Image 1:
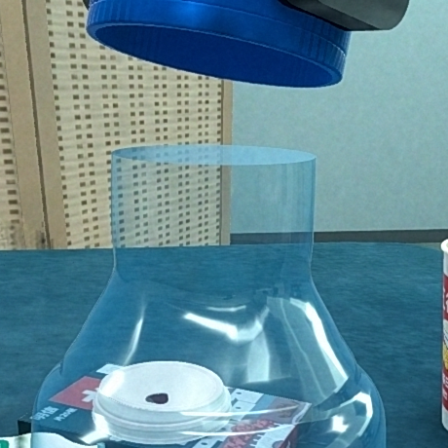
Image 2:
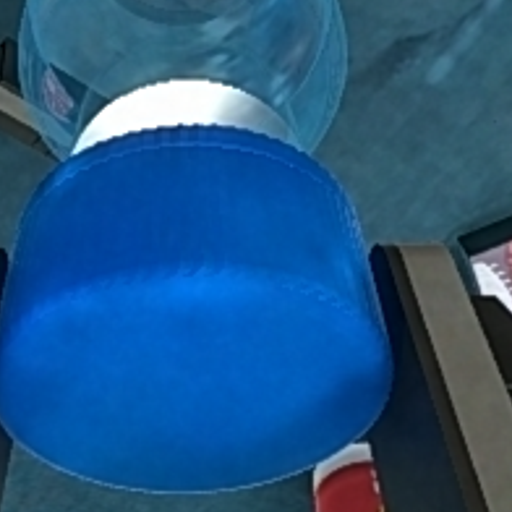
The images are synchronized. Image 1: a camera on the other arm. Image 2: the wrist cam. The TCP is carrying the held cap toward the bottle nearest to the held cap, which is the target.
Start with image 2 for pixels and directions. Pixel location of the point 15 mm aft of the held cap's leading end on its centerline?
(191, 363)

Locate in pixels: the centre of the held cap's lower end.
(189, 254)

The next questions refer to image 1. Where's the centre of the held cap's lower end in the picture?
(214, 59)

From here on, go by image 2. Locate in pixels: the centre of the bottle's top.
(188, 193)

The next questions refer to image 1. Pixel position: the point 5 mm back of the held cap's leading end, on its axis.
(220, 26)

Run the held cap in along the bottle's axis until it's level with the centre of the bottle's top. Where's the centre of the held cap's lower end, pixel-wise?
(213, 152)

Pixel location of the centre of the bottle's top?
(213, 152)

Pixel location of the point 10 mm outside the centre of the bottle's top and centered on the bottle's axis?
(214, 89)

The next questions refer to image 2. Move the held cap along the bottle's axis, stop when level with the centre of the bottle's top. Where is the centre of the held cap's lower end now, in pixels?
(187, 192)

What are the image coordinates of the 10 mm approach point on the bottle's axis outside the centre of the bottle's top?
(189, 234)

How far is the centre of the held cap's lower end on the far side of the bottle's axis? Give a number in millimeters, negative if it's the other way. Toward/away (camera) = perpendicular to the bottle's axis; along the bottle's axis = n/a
-0.2

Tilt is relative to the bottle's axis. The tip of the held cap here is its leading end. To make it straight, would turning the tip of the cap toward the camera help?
No

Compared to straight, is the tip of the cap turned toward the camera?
Yes
